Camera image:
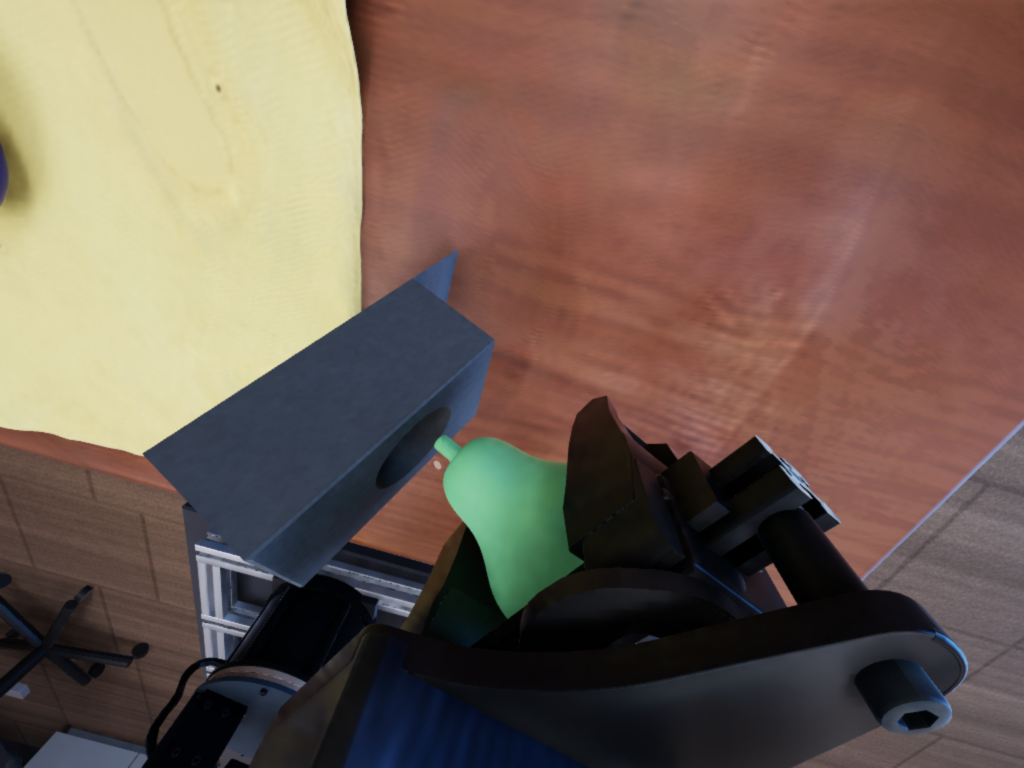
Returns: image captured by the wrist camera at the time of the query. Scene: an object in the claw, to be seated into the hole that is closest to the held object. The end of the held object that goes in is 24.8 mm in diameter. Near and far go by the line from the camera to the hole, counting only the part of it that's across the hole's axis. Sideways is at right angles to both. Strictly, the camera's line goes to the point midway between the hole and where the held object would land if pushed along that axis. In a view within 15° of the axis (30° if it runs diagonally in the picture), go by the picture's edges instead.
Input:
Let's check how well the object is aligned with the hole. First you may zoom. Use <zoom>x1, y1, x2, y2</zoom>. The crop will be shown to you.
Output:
<zoom>320, 260, 670, 610</zoom>
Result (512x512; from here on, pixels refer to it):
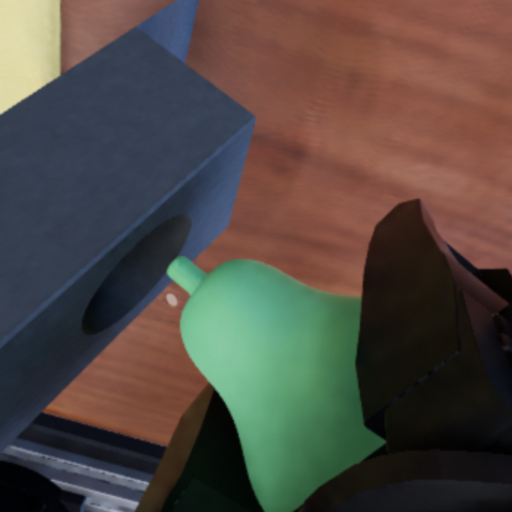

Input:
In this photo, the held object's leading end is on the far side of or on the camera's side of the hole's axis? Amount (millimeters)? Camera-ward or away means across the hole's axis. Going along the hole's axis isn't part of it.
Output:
camera's side, 3.2 mm

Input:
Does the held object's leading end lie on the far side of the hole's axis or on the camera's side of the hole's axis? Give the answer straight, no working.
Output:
camera's side

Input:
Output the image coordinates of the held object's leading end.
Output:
[173, 263]

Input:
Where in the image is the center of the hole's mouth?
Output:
[139, 274]

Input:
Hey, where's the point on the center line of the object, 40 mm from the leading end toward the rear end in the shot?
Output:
[356, 415]

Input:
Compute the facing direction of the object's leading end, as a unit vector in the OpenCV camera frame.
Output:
[-0.78, -0.60, 0.19]

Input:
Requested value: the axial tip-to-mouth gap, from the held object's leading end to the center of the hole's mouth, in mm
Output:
4.1 mm

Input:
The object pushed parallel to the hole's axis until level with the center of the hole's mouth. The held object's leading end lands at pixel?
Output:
[155, 248]

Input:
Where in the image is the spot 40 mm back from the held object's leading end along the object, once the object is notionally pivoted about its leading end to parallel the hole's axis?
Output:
[355, 416]

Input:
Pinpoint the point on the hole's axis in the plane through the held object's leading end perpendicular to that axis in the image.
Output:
[156, 288]
